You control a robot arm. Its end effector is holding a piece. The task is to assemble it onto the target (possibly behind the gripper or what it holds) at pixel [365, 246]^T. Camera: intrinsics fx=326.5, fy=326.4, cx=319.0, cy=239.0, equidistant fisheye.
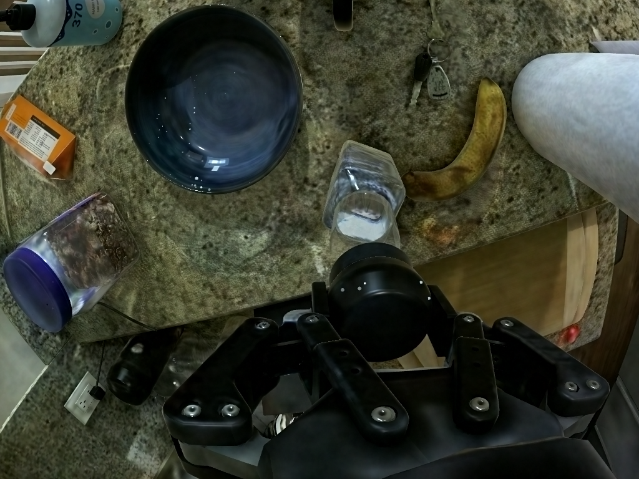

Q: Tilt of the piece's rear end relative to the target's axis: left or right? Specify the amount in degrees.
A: Right, 5 deg

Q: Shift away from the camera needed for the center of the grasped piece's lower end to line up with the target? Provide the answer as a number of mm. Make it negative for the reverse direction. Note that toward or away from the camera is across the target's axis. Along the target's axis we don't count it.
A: -6

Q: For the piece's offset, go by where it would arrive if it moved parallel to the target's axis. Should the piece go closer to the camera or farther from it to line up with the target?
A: Closer
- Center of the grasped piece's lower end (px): (372, 280)
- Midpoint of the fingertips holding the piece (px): (373, 297)
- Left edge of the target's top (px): (330, 248)
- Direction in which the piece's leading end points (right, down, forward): [0.01, -0.45, 0.89]
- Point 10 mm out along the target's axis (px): (365, 254)
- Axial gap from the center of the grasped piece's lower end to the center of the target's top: 27 mm
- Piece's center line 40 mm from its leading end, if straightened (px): (374, 330)
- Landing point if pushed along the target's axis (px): (370, 254)
